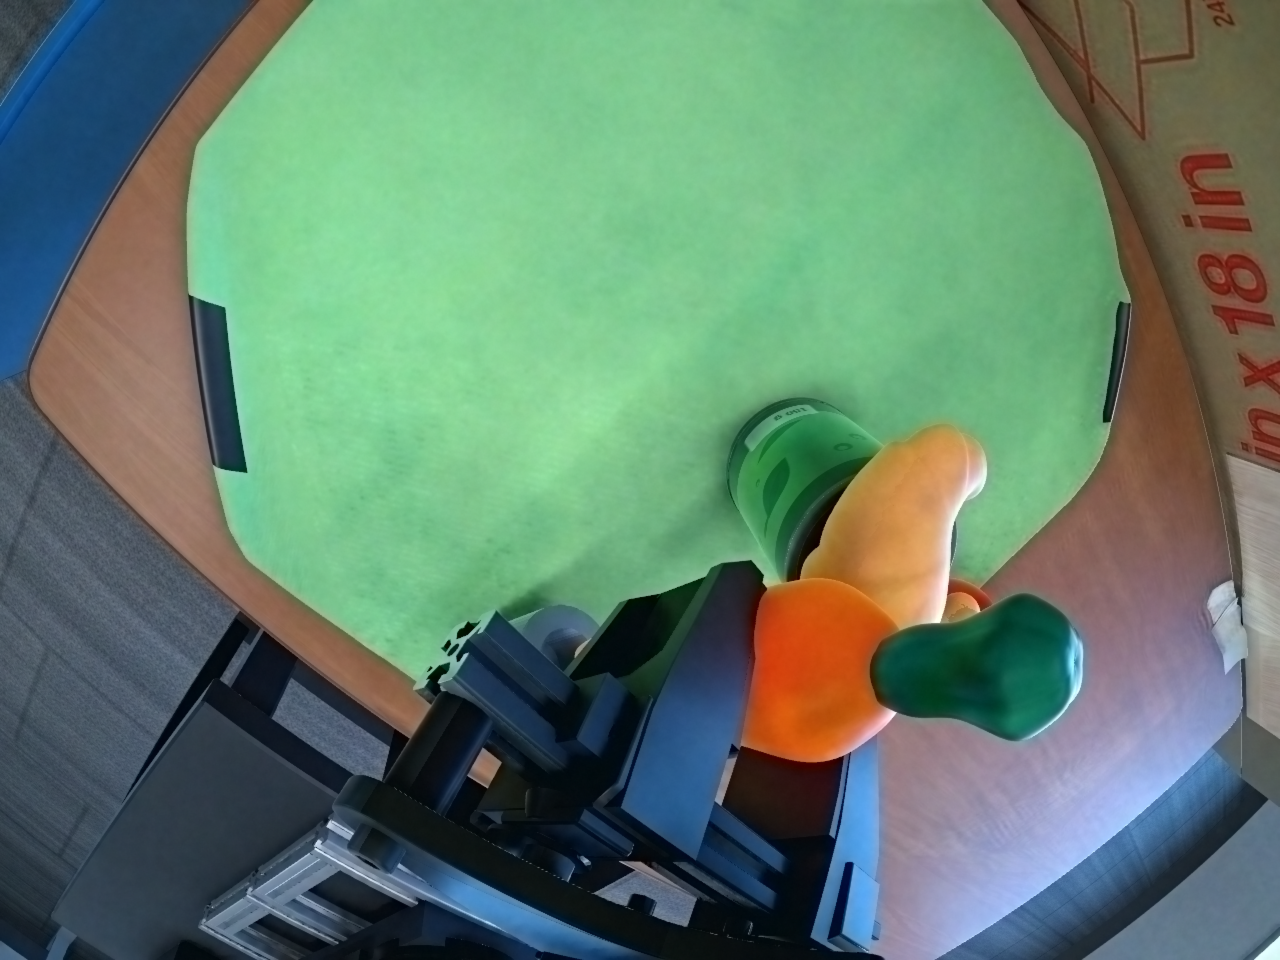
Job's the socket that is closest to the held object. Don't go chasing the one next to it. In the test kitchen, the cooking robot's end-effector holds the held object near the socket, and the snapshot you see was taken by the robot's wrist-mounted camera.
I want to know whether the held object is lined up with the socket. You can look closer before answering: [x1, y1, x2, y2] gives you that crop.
[470, 580, 620, 730]
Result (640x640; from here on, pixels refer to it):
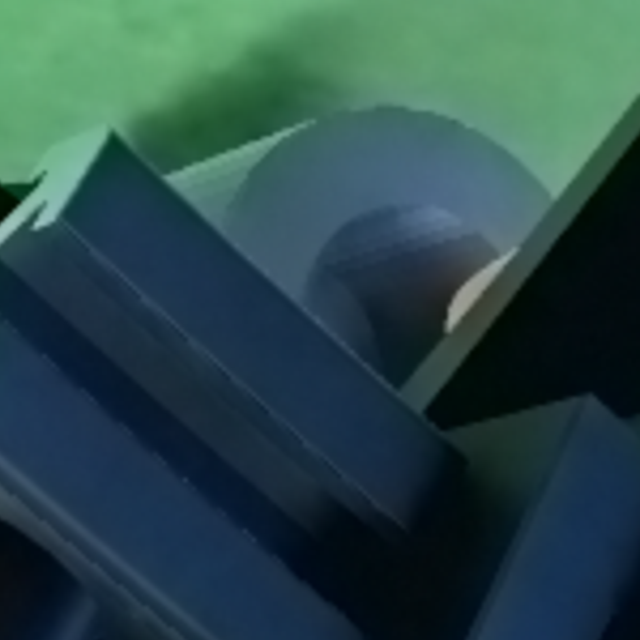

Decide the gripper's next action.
Swing the held object's tail end 8° up in the image and 10° away from the camera, pivoting on its leading end. Move the held object 3.4 mm away from the camera. Then slide it straight in.
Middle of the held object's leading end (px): (483,326)
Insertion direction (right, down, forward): [-0.64, 0.35, 0.68]
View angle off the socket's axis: 36°
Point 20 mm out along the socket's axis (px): (612,289)
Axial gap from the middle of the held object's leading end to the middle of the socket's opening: 11.4 mm
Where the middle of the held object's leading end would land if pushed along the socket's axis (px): (379,353)
